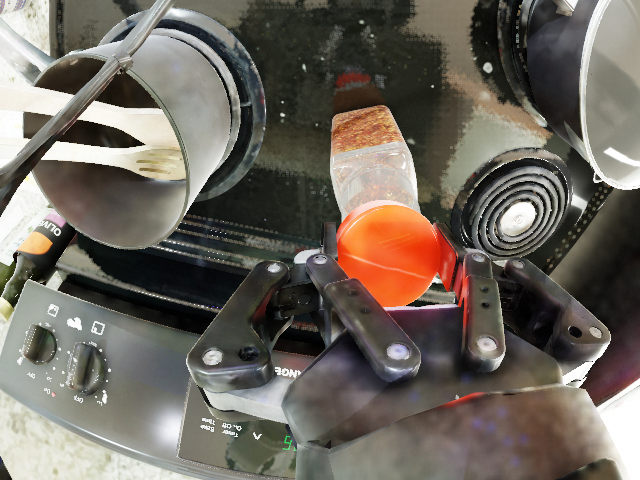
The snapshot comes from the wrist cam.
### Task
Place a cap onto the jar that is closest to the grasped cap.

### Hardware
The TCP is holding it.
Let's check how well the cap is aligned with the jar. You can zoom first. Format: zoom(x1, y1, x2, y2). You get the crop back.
zoom(280, 140, 470, 330)
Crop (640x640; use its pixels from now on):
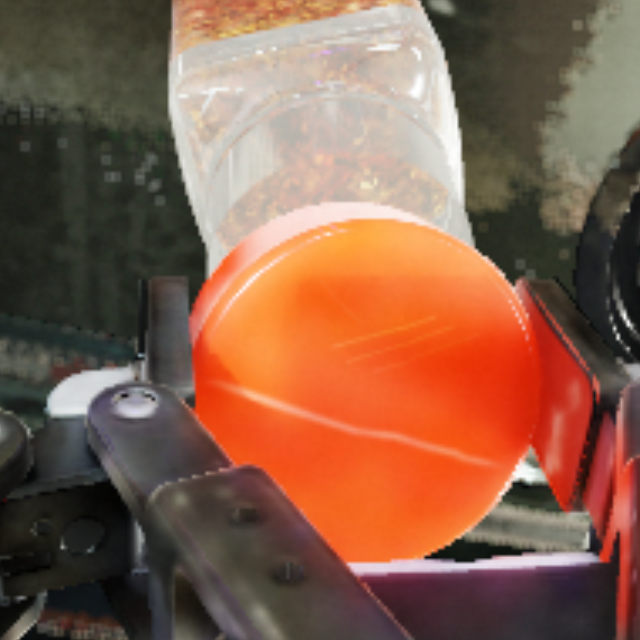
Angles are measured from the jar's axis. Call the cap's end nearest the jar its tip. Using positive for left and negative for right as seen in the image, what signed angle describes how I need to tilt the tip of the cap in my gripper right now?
-7°
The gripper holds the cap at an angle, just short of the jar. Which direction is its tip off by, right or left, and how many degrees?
Left, 7 degrees
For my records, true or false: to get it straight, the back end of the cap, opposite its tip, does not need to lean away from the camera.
False
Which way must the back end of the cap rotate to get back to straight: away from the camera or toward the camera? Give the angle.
Away from the camera, 26°
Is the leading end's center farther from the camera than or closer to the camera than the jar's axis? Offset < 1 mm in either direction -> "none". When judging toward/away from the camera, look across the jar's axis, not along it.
none
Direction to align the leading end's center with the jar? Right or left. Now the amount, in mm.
right, 2 mm
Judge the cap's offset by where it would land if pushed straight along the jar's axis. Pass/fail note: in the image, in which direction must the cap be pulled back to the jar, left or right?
Right
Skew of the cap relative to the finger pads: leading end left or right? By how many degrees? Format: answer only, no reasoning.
0°
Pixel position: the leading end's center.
(346, 366)
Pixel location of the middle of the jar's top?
(342, 269)
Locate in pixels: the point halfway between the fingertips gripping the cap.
(348, 322)
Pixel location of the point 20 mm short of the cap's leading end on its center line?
(369, 403)
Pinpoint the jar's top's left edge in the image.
(209, 291)
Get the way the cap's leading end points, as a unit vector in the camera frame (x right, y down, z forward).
[0.03, -0.25, 0.97]
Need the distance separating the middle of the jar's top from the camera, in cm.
19.5 cm
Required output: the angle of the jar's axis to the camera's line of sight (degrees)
38°
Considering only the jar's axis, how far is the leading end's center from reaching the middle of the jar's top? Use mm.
26 mm
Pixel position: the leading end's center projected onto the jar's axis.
(358, 364)
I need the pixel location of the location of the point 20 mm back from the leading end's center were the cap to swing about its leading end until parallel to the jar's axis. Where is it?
(359, 455)
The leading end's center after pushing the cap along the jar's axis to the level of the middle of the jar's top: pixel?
(331, 272)
